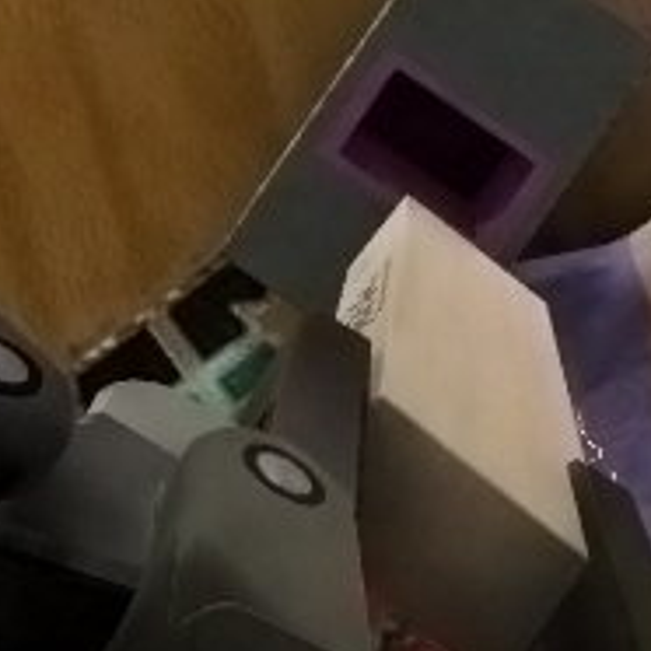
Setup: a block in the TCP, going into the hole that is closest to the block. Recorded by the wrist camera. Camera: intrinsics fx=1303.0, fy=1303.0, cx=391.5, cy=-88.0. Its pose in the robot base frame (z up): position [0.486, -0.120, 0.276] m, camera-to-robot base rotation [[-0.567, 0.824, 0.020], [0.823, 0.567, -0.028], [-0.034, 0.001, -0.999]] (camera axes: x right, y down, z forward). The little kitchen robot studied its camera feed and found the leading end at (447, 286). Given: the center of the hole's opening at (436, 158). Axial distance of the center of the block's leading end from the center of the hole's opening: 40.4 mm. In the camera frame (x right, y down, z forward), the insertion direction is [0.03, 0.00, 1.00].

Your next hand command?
Roll the block 4° counterclockwise, as seen from its back end. Shift the block 10 mm up in the image. Then push it straight in.
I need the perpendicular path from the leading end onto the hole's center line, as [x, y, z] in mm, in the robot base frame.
[-7.5, -7.0, 0.0]
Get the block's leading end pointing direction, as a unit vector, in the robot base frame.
[-0.01, 0.00, -1.00]
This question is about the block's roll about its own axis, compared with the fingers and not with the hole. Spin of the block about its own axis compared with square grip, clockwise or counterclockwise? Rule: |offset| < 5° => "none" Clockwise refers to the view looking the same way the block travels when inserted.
Clockwise
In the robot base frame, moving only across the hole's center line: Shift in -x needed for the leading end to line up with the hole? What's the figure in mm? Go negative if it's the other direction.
8
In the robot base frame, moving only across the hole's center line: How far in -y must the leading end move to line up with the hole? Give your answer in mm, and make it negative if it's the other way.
7
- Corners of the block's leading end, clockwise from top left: (407, 192), (547, 303), (487, 379), (347, 268)
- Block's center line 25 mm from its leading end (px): (447, 346)
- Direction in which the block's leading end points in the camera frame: [0.04, -0.01, 1.00]
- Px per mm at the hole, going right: 5.9
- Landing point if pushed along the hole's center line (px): (445, 218)
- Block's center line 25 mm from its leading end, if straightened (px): (449, 345)
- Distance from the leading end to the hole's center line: 10 mm
